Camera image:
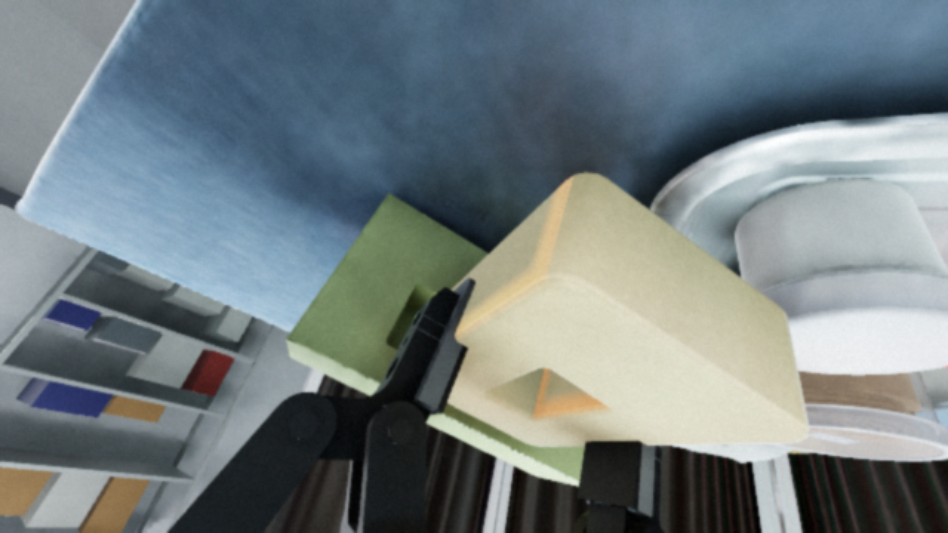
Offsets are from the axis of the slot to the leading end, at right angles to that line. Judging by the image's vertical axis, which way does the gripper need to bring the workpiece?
Up
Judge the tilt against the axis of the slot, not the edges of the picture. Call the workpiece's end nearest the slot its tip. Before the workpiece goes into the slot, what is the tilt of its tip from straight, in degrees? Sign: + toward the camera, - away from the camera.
+4°
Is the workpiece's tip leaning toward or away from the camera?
It's leaning toward the camera.
